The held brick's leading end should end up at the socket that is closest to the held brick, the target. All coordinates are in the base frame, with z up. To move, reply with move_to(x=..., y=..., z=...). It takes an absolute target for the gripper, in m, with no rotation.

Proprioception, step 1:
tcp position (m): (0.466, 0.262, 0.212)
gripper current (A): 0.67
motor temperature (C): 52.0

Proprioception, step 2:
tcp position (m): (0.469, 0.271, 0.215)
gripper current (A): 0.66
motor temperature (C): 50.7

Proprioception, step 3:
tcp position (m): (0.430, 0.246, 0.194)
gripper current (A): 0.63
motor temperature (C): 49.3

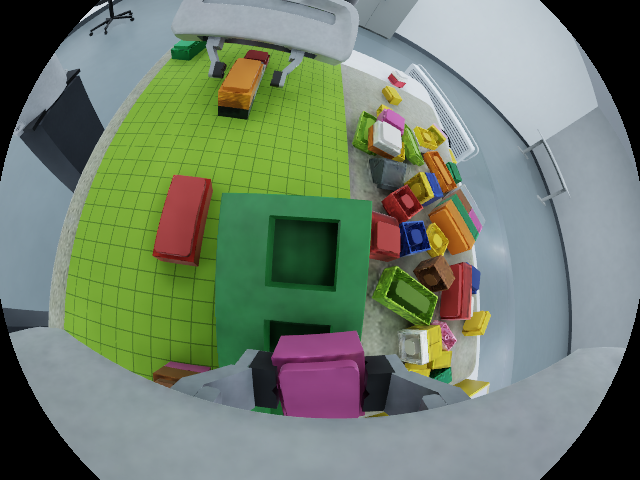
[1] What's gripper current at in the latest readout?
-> 0.63 A
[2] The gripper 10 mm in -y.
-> move_to(x=0.430, y=0.236, z=0.194)
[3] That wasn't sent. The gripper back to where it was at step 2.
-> move_to(x=0.469, y=0.271, z=0.215)
